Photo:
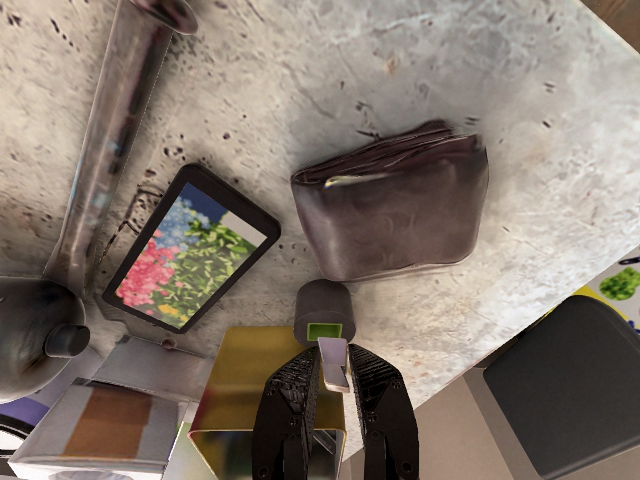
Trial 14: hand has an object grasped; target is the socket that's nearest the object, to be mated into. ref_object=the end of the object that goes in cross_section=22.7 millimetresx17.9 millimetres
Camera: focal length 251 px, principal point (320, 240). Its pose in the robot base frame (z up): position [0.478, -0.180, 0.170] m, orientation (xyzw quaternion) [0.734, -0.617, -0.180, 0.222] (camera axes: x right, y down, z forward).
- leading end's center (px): (333, 342)
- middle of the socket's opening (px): (324, 332)
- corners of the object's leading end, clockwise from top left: (317, 336), (346, 338), (347, 349), (320, 346)
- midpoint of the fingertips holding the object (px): (333, 348)
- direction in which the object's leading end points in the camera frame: [0.13, -0.67, 0.73]
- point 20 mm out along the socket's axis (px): (325, 354)
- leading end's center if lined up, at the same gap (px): (324, 347)
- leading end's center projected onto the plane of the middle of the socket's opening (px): (332, 328)
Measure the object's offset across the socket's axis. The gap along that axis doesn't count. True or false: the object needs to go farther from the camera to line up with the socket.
True
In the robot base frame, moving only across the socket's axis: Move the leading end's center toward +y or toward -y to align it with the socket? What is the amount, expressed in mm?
+y, 5 mm
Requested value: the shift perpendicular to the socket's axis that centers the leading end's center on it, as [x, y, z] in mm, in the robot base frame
[-6.5, 5.2, 0.0]
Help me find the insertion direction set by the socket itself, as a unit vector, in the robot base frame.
[0.00, 0.00, -1.00]
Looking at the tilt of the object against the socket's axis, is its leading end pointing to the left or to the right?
right
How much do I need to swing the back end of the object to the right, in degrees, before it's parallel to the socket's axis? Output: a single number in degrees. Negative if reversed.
8
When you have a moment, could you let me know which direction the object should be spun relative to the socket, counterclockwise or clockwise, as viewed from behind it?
Clockwise
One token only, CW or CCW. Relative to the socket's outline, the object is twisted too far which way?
CCW
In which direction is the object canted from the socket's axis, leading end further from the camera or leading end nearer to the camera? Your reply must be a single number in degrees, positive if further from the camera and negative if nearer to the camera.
-9
